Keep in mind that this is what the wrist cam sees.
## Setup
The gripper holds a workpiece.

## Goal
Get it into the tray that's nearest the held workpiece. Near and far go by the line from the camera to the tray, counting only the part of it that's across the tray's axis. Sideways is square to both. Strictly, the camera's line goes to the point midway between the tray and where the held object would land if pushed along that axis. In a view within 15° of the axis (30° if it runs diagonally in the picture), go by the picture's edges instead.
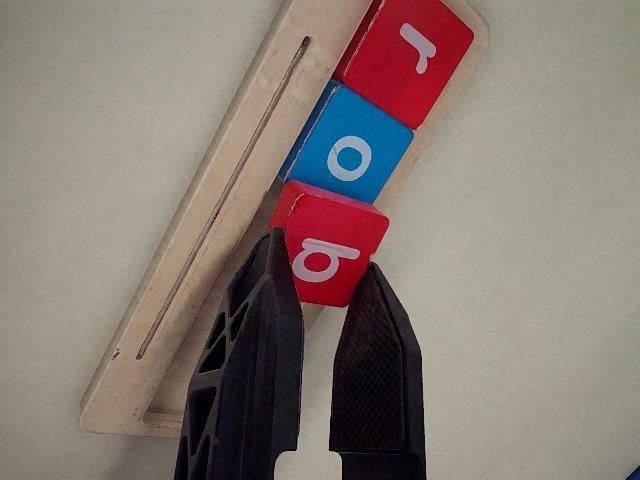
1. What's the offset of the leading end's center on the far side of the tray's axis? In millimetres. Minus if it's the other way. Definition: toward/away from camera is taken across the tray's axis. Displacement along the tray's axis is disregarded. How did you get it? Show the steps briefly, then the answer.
Leading end at [313, 240], tray at [247, 321]
Gap along the axis ≈ 11.5 mm
Pushed straight in, it lands at [299, 223]
Its miss has a component of 57.6 px towards the camera
Scale that way ≈ 2.4 px/mm
Offset = 57.6 / 2.4 = 24.0 mm
=> -24.0
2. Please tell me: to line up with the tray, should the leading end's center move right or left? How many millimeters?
left, 30.9 mm
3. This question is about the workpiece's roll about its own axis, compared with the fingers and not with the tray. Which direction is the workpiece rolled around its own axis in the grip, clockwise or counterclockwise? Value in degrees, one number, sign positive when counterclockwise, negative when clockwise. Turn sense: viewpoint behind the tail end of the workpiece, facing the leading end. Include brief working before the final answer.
Across its leading end, its midline runs from [292, 285] to [335, 192]
Square in the fingers, that would run from [287, 284] to [340, 194]
So it's rolled about 7° counterclockwise
=> 7
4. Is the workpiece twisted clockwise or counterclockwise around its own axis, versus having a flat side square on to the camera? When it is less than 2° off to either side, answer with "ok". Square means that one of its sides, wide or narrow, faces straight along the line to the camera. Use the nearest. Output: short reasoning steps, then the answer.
Across its leading end, its midline runs from [292, 285] to [335, 192]
Square to the camera, that would run from [272, 275] to [354, 206]
So it's rolled about 31° counterclockwise
=> counterclockwise
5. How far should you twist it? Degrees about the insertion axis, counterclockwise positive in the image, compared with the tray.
-7
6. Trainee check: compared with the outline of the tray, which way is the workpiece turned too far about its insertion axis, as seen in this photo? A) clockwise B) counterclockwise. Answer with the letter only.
B
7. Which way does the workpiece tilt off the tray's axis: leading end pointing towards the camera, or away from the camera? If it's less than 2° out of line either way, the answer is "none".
none
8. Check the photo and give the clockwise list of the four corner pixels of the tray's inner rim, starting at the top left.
[275, 177], [358, 215], [225, 430], [139, 423]
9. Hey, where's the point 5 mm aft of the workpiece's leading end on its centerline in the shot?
[320, 248]
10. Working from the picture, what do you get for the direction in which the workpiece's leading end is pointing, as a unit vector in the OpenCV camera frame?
[-0.40, -0.46, 0.79]
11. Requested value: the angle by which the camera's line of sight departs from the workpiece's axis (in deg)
37°
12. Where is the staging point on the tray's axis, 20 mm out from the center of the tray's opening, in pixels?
[264, 360]
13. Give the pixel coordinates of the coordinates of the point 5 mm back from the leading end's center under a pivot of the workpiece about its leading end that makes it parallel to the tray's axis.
[319, 248]
